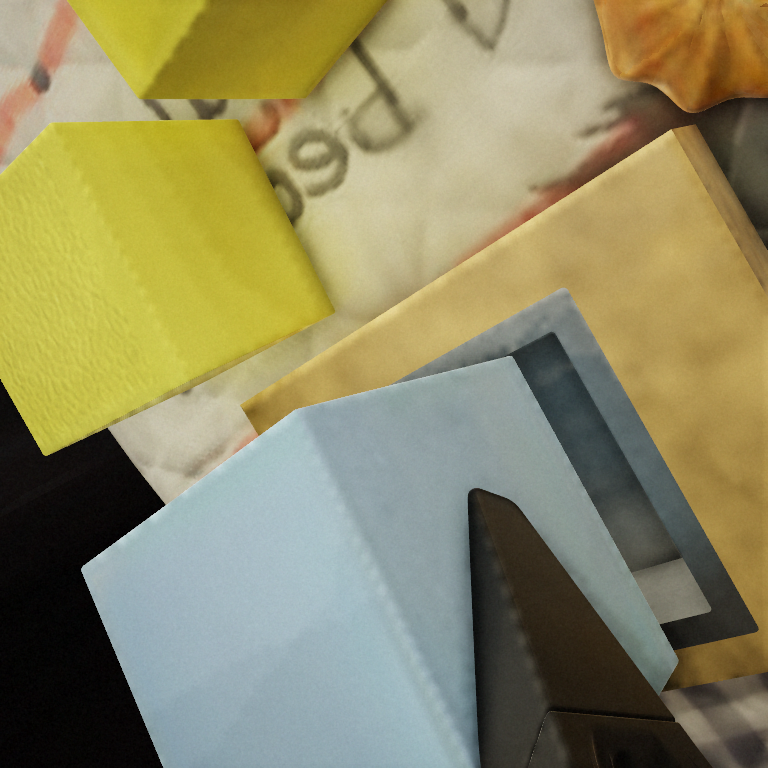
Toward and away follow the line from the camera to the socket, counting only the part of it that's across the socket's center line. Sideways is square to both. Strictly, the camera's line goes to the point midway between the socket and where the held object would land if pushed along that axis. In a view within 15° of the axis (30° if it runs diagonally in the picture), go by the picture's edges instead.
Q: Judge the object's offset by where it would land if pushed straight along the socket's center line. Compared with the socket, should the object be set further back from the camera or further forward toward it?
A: Further forward
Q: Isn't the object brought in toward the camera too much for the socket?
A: No
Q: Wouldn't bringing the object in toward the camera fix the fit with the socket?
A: Yes
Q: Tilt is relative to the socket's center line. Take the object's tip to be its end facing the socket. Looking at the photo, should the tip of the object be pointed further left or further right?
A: It should be pointed further left.
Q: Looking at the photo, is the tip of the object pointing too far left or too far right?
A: It's pointing too far right.
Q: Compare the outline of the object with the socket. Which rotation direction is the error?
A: Counterclockwise
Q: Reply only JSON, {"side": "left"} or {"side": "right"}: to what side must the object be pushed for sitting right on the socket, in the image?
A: {"side": "right"}
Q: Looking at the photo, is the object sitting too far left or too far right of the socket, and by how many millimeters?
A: Too far left, 1 mm
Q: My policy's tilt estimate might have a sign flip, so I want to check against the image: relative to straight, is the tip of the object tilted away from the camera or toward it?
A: The tip is tilted away from the camera.
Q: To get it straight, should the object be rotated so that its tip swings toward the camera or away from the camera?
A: Toward the camera
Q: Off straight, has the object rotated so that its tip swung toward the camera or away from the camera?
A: Away from the camera
